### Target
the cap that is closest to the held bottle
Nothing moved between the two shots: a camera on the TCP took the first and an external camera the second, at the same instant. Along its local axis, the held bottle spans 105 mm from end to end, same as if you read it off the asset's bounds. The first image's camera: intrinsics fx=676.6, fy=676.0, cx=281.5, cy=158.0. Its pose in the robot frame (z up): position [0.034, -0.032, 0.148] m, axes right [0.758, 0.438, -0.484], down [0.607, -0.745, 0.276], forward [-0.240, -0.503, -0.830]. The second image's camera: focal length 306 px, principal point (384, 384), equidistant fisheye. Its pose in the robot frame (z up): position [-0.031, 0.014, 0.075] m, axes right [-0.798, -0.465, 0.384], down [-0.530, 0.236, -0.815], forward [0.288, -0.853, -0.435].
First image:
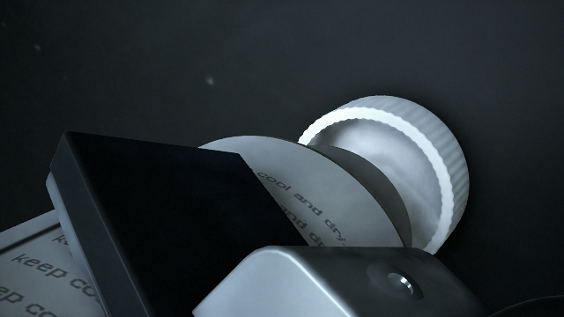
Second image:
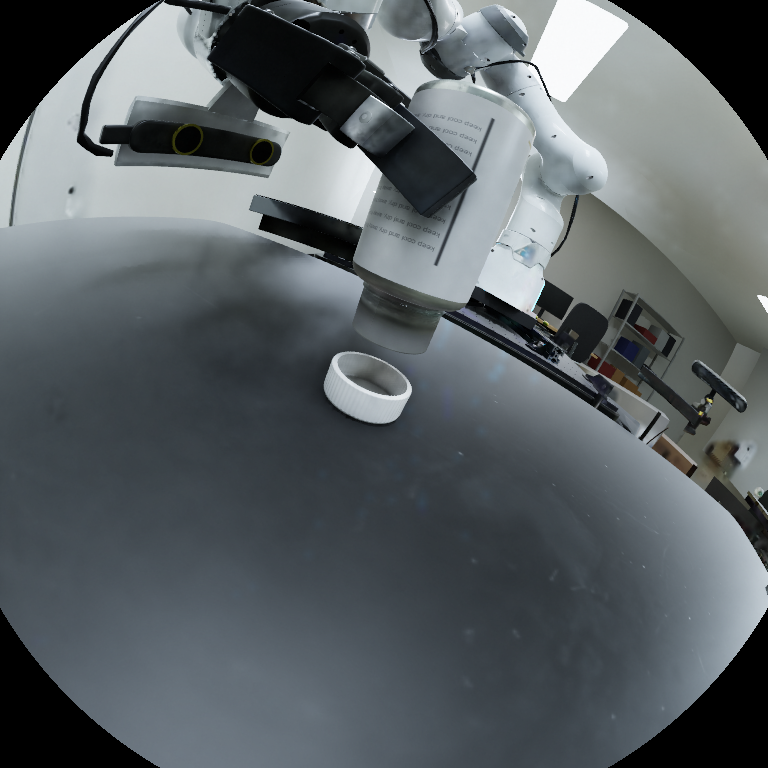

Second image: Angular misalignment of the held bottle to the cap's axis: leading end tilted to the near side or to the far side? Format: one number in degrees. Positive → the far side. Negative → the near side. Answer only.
3
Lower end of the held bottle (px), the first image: (325, 230)
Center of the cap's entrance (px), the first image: (365, 194)
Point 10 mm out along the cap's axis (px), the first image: (347, 209)
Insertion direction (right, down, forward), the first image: [0.48, -0.28, 0.83]
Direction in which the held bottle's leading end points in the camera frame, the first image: [0.42, -0.24, 0.87]
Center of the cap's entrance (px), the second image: (373, 373)
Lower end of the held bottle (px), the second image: (390, 334)
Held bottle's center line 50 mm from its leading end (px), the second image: (431, 225)
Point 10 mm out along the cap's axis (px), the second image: (381, 354)
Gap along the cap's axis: 20.4 mm
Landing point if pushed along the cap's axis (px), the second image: (373, 372)
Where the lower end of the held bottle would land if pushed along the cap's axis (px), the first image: (365, 196)
